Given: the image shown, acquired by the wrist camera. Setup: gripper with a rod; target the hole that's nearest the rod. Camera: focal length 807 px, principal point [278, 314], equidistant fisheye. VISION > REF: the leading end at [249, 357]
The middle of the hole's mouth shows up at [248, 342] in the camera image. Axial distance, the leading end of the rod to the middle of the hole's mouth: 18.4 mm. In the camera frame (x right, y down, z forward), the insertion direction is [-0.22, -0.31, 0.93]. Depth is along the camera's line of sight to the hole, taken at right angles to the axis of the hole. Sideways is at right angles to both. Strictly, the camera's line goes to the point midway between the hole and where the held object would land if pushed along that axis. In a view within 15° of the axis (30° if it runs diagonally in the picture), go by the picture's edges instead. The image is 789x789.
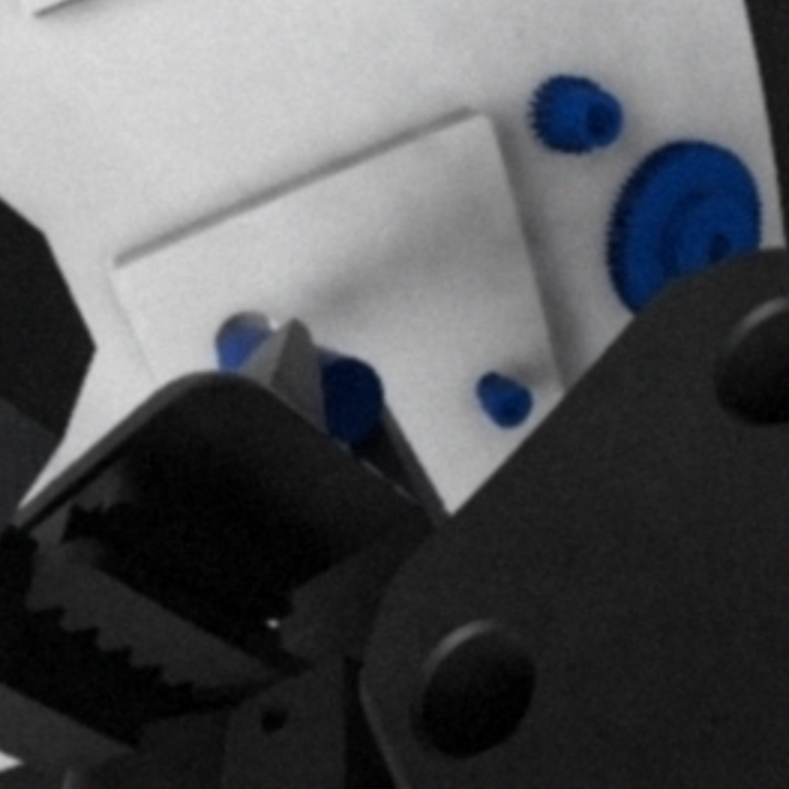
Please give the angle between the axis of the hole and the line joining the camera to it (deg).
22°
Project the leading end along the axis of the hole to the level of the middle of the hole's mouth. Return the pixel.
[236, 331]
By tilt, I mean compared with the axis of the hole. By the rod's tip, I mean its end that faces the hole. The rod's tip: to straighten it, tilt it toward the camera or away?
Toward, by 5°.
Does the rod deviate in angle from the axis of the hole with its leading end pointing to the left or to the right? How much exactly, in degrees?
left, 14°
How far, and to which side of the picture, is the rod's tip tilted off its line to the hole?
14° to the left
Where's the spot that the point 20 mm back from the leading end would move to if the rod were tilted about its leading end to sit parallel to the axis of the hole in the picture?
[267, 391]
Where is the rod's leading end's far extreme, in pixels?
[265, 385]
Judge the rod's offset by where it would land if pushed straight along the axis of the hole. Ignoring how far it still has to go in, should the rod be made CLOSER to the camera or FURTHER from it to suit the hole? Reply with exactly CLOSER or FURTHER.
FURTHER
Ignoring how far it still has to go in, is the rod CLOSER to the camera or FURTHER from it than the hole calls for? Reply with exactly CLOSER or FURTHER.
CLOSER
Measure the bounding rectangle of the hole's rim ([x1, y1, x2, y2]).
[215, 311, 280, 373]
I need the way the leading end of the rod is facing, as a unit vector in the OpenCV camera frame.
[-0.38, -0.12, 0.92]
